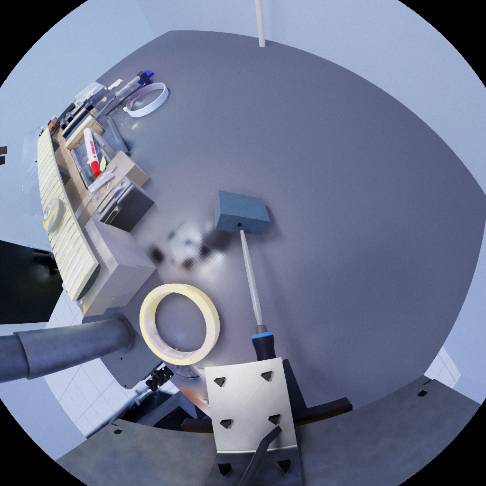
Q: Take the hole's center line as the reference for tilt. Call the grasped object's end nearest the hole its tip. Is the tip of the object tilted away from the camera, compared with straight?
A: No
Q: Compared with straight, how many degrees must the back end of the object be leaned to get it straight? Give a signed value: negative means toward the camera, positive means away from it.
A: -11°
